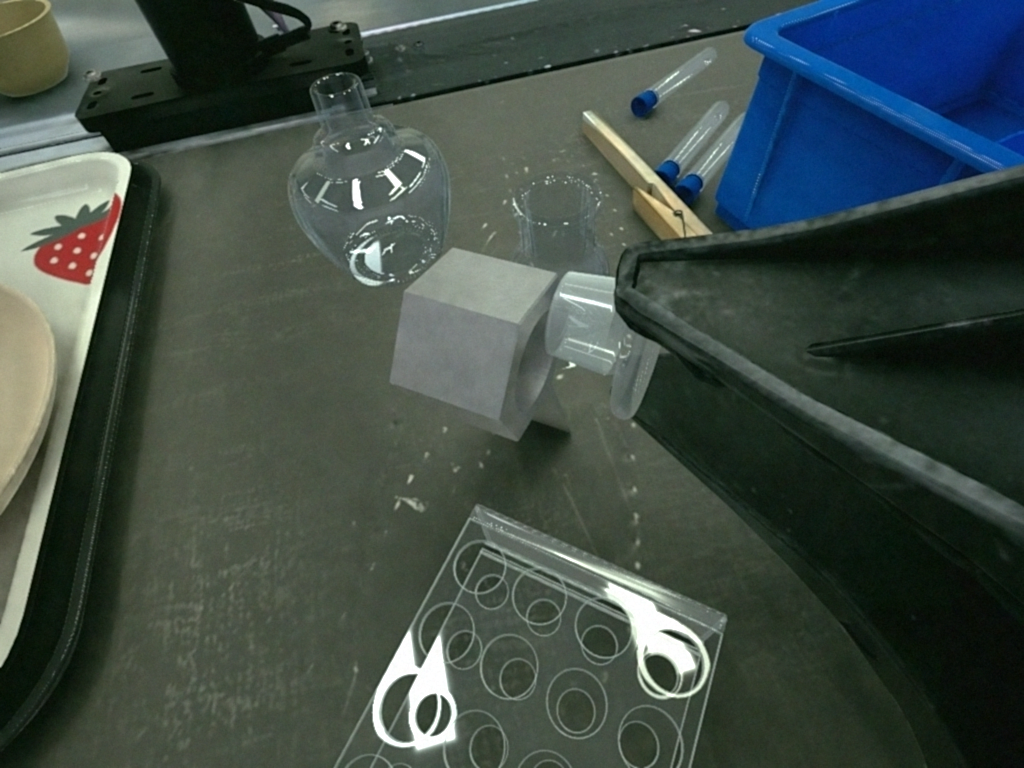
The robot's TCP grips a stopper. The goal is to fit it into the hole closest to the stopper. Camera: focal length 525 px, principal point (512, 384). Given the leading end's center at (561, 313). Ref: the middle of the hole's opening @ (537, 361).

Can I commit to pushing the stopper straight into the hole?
Not yet. Move the stopper 12.9 mm down in the image and 10.6 mm away from the camera. Then push it straight in.
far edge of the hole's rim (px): (551, 363)
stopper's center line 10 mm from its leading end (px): (601, 324)
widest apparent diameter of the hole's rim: 107 px
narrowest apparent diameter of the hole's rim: 30 px
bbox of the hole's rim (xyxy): [514, 309, 557, 412]
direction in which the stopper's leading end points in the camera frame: [-0.91, -0.28, 0.32]
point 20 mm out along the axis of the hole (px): (611, 384)
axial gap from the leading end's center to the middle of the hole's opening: 5.3 mm
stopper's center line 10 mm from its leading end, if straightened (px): (601, 324)
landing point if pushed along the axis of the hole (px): (540, 308)
